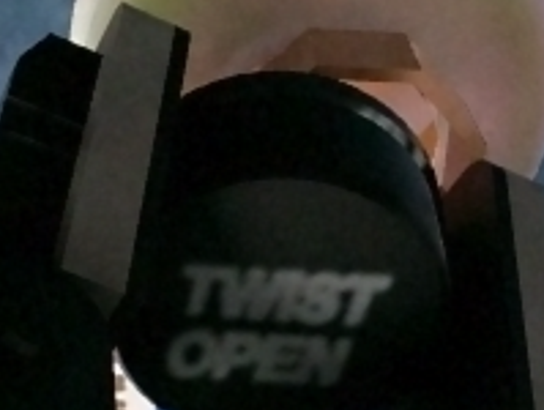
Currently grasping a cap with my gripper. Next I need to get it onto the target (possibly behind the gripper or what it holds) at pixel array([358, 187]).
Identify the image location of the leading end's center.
x=273, y=221
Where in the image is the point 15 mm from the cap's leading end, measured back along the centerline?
x=280, y=310
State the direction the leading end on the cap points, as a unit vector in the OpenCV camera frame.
[-0.02, -0.55, 0.83]
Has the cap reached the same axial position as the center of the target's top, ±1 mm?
no
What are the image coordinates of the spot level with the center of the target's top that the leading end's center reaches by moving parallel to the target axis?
x=270, y=192
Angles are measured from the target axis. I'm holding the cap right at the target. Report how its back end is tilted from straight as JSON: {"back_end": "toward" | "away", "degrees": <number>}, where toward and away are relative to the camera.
{"back_end": "away", "degrees": 9}
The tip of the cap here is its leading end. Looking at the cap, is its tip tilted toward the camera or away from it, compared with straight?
toward
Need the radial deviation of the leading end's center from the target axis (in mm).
9.0 mm
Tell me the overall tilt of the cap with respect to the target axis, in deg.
9°
